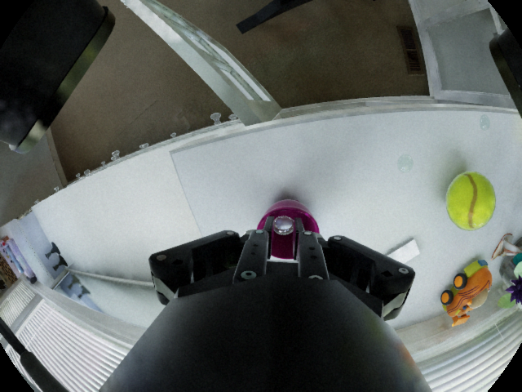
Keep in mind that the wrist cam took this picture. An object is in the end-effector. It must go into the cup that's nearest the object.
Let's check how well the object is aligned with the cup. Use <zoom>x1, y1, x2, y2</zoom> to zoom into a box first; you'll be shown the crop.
<zoom>220, 140, 380, 300</zoom>
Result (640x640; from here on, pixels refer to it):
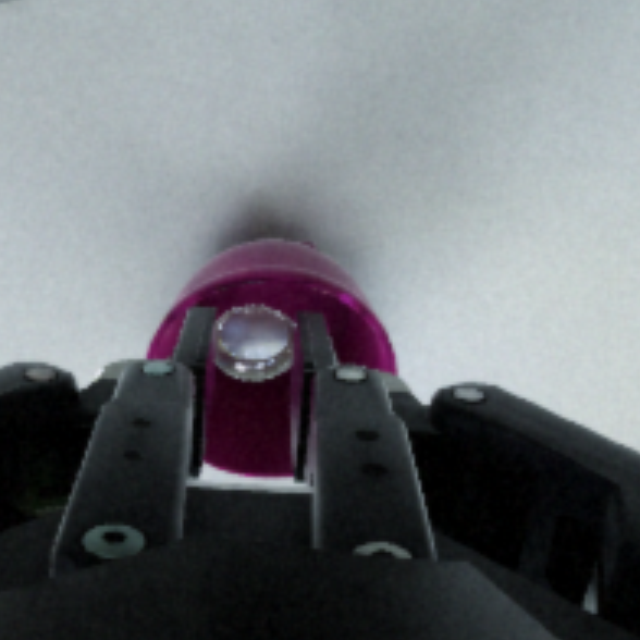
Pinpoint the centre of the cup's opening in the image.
x=270, y=386
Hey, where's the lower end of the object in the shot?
x=254, y=335
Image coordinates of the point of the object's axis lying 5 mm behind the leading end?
x=253, y=351
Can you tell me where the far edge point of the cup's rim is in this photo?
x=264, y=474
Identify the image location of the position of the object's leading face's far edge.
x=253, y=366
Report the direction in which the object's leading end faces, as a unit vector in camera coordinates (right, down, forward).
[0.11, -0.56, 0.82]
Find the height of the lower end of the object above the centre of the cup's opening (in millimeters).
4.2 mm
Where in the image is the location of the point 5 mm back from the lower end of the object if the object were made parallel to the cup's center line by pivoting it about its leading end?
x=253, y=348
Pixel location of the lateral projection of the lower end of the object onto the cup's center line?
x=269, y=397
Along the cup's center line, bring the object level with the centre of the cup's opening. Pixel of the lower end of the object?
x=255, y=324
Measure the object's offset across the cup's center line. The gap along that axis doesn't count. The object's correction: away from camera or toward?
Away from the camera.
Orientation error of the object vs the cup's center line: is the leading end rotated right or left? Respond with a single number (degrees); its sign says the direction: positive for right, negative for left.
-0.4
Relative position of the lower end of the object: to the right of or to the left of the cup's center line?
Left
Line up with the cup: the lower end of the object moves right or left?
Right
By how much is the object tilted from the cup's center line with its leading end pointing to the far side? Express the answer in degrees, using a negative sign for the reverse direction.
-8.5
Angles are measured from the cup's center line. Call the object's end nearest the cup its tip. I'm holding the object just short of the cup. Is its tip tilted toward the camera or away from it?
Toward the camera.
